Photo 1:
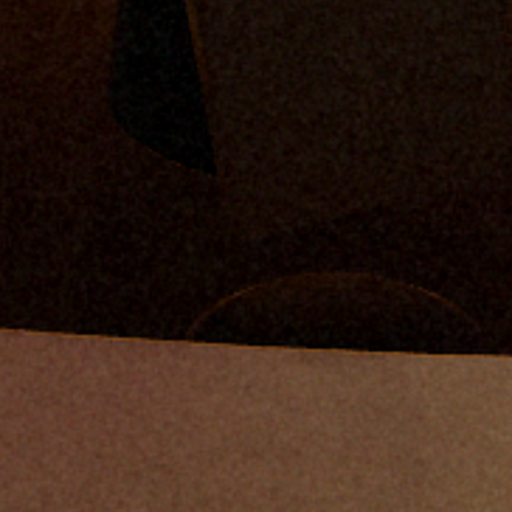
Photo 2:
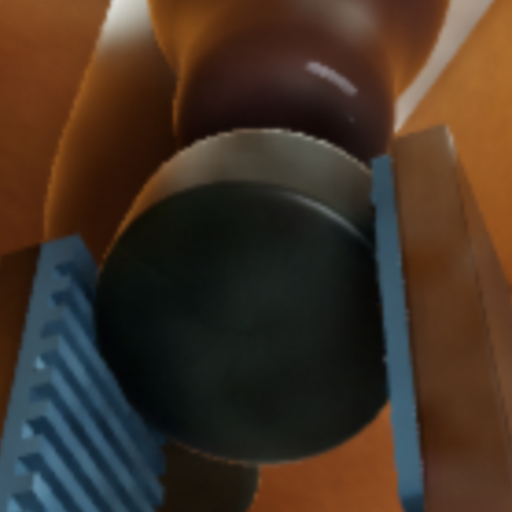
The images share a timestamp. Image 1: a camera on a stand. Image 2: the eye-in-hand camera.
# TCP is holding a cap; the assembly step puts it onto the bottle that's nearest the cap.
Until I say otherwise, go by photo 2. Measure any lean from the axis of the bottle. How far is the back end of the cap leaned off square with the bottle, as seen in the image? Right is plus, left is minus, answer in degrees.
-6°
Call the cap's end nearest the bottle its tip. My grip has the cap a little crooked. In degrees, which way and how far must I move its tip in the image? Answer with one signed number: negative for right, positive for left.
6°
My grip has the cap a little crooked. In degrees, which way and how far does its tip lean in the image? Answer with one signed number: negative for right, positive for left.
-6°
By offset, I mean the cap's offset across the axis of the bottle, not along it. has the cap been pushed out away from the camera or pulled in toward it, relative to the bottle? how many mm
pushed out away from the camera, 3.2 mm
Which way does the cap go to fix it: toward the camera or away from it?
Toward the camera, 3.2 mm.
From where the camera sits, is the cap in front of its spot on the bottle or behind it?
behind
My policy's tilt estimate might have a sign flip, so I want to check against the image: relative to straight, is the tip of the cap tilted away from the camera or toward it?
The tip is tilted away from the camera.
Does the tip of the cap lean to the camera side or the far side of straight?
It leans to the far side, by 6°.
